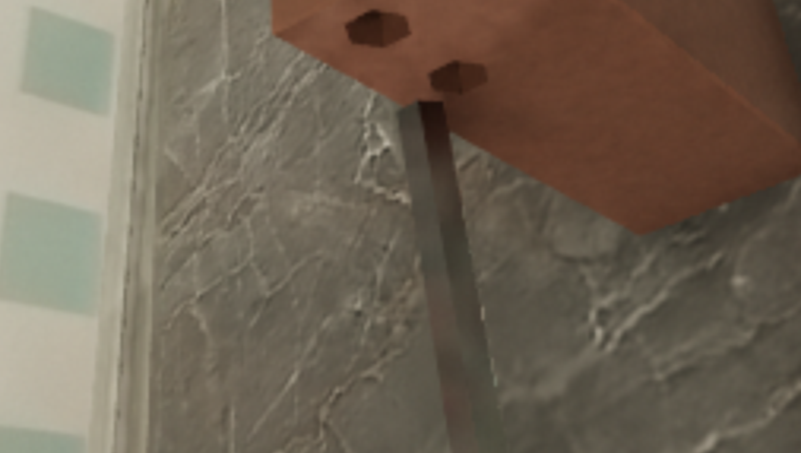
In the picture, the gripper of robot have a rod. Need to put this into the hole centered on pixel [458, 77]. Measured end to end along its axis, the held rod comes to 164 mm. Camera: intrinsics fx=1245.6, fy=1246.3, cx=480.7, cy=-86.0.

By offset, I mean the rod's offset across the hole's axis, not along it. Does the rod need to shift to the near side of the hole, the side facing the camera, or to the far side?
near

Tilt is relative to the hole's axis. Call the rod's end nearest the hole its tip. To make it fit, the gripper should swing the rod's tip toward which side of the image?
Right

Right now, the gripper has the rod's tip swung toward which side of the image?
Left

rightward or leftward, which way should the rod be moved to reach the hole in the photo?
rightward

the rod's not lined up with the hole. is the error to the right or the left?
to the left
